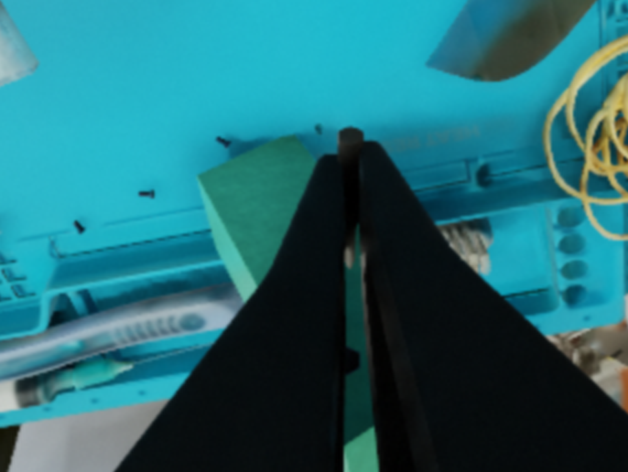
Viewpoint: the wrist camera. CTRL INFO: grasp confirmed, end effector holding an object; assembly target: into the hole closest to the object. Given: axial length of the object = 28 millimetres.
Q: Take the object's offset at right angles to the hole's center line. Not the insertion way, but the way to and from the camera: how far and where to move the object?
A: 6.8 mm farther from the camera
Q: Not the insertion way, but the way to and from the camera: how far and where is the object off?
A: 6.8 mm too close to the camera
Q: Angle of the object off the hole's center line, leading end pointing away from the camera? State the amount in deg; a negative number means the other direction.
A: 1
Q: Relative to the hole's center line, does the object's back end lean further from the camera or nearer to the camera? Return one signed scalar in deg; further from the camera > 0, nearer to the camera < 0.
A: -1
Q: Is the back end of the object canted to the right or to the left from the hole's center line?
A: right
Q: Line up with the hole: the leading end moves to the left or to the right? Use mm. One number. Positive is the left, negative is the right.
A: 3.2
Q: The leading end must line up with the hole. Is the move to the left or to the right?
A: left
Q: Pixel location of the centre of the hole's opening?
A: [347, 360]
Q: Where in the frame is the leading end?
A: [349, 266]
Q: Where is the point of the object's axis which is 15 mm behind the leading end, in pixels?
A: [350, 198]
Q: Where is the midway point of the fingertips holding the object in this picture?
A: [349, 179]
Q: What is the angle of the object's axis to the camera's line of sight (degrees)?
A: 40°
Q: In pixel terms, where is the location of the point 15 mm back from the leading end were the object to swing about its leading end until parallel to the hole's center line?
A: [338, 198]
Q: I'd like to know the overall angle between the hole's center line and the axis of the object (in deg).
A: 7°
